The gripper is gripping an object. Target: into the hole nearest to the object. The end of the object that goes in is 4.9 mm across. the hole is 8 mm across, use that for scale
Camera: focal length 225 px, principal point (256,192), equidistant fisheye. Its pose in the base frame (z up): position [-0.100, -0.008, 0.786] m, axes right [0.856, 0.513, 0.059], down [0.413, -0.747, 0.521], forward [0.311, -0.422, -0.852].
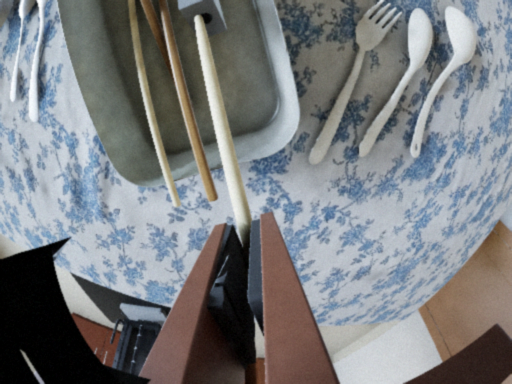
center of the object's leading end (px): (198,16)
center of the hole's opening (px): (204,18)
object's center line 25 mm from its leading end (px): (205,52)
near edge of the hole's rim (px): (203,13)
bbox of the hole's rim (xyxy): [196, 13, 212, 24]
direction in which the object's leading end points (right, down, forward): [-0.24, -0.97, 0.04]
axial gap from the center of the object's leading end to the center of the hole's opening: 1.0 mm
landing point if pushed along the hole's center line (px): (198,15)
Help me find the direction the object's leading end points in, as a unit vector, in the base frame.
[-0.60, 0.58, -0.55]
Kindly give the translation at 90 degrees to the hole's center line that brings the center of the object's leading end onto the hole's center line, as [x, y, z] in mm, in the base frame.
[3.1, 0.3, -3.0]
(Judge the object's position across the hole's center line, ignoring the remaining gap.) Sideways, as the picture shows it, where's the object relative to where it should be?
Too far left
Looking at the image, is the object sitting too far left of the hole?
Yes
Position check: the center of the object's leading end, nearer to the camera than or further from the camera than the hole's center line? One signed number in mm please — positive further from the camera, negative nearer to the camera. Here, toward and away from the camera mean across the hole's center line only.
-3.2
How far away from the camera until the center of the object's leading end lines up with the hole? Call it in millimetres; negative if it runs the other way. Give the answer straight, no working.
+3.2
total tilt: 0.3°
